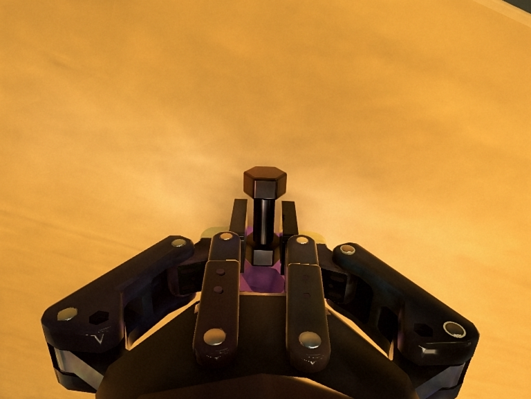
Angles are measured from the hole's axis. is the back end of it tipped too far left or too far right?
left

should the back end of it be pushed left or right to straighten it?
right

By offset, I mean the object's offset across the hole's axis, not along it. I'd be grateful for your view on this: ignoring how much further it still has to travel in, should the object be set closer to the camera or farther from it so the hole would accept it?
farther

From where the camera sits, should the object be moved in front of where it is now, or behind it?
behind

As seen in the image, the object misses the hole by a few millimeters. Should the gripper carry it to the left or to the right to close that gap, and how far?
To the right, 5.1 mm
